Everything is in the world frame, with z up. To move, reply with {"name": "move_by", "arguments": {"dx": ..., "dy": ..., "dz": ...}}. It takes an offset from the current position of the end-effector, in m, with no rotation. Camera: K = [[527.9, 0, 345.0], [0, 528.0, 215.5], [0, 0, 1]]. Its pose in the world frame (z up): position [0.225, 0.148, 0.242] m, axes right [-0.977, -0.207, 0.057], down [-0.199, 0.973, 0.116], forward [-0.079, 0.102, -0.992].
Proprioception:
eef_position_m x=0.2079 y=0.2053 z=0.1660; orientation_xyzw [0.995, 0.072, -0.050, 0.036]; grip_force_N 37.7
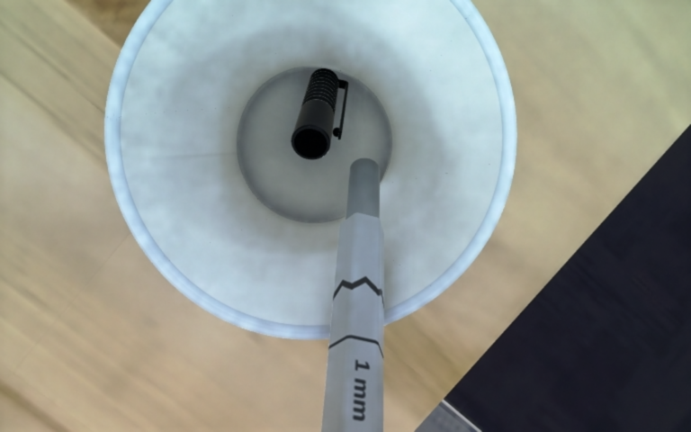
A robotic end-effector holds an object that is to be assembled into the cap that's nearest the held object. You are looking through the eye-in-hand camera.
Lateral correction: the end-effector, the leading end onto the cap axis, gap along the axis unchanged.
{"name": "move_by", "arguments": {"dx": 0.0173, "dy": 0.0016, "dz": -0.0010}}
